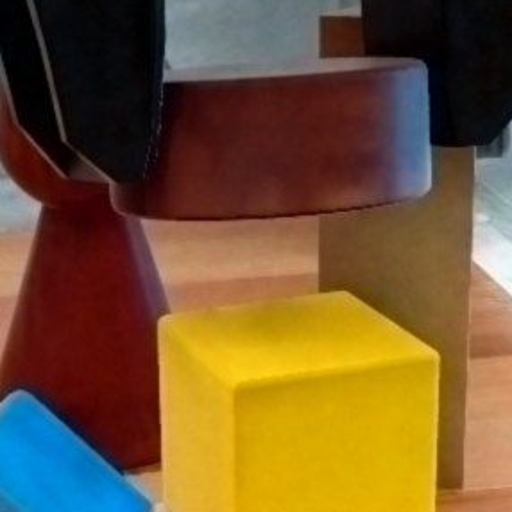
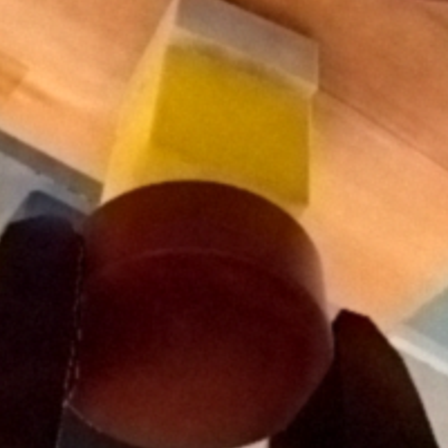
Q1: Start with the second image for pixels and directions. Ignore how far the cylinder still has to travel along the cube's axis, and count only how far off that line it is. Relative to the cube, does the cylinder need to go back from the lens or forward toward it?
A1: Back from the lens, 4.7 mm.

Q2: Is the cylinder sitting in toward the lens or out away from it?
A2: in

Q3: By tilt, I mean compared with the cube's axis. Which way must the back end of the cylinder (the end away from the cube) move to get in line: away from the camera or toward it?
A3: Away from the camera

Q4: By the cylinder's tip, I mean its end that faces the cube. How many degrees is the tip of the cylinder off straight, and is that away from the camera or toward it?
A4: 8°, away from the camera

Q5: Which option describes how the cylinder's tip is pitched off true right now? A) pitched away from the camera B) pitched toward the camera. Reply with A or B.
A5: A

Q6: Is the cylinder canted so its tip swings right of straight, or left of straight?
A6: Left

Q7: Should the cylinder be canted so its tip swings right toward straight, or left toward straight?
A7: Right
